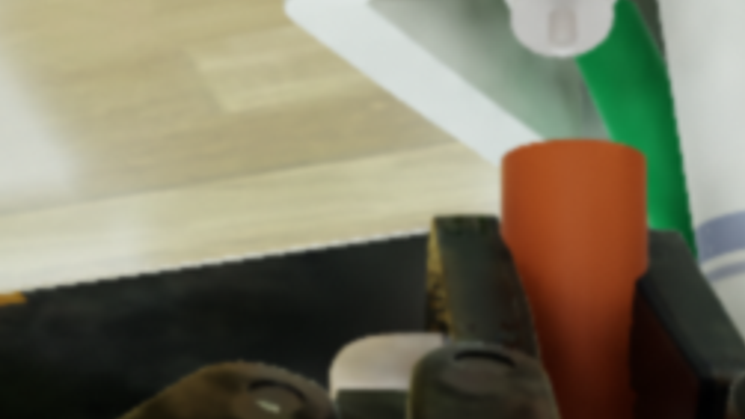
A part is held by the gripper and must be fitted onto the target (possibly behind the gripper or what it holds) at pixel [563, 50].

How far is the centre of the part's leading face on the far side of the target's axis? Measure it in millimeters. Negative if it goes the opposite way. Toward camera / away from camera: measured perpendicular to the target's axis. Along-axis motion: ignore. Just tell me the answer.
0

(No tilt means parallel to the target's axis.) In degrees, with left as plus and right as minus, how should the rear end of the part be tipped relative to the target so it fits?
-3.3°

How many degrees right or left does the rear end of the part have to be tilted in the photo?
3.3° right.

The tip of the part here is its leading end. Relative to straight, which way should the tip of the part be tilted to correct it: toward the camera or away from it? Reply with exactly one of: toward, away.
away

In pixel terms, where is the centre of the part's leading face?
[572, 159]

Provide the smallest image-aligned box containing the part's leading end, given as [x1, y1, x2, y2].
[500, 137, 646, 178]

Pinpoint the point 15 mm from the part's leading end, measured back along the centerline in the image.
[573, 292]

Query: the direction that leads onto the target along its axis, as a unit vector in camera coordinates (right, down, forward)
[0.05, -0.81, 0.58]

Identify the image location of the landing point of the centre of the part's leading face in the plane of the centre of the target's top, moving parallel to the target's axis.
[565, 51]

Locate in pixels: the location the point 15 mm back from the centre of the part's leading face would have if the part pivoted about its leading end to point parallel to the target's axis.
[580, 273]
